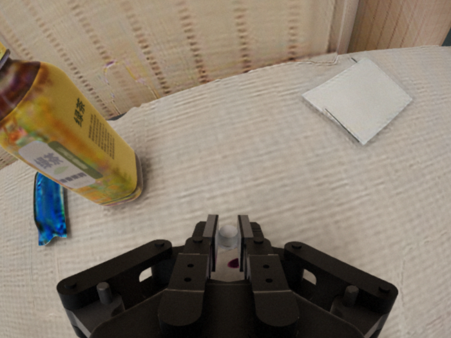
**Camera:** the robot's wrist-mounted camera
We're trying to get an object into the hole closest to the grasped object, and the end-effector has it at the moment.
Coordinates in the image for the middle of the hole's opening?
(239, 262)
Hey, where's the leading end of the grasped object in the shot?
(228, 242)
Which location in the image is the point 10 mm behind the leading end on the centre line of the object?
(228, 231)
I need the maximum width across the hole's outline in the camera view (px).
22 px
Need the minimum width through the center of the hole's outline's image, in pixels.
9 px
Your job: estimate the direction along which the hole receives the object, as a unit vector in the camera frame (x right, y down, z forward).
[0.23, 0.97, 0.06]
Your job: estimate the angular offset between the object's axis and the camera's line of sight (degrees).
44°
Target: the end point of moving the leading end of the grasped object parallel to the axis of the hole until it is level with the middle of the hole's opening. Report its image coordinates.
(233, 265)
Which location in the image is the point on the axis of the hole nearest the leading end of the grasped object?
(233, 239)
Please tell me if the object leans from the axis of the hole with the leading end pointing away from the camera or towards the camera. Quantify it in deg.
Away, 27°
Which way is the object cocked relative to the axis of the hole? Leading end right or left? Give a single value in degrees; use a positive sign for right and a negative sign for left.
-11
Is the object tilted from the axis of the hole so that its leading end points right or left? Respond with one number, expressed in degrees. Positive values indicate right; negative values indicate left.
-11
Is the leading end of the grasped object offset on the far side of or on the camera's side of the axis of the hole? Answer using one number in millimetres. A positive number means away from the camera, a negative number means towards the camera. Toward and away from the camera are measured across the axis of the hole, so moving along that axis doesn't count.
-2.0
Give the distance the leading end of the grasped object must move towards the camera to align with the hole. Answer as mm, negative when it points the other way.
-2.0
